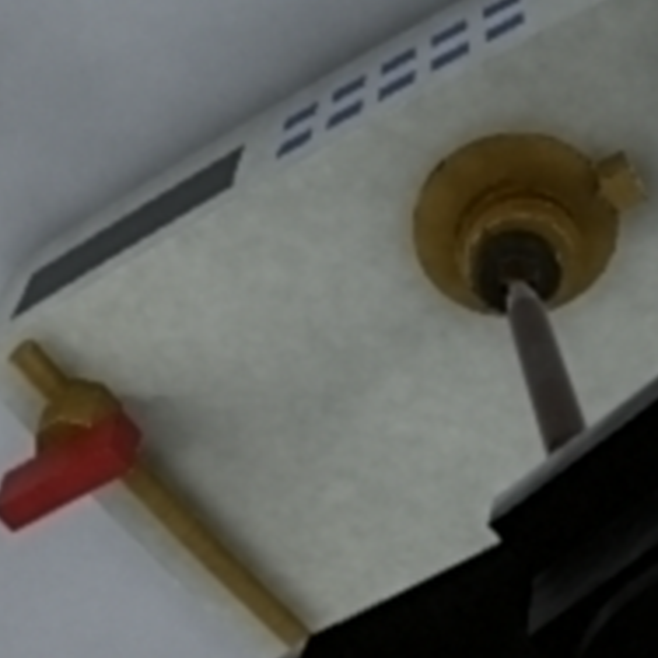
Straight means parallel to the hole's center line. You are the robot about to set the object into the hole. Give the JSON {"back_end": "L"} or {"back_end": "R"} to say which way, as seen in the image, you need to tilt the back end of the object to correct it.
{"back_end": "L"}
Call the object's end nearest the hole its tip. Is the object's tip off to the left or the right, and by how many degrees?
The left, 5°
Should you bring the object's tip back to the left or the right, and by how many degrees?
The right, 5°
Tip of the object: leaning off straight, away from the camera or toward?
Away
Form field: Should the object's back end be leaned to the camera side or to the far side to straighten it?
The back end should be leaned 5° to the far side.
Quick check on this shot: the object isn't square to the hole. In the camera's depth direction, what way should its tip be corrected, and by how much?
Toward the camera, 5°
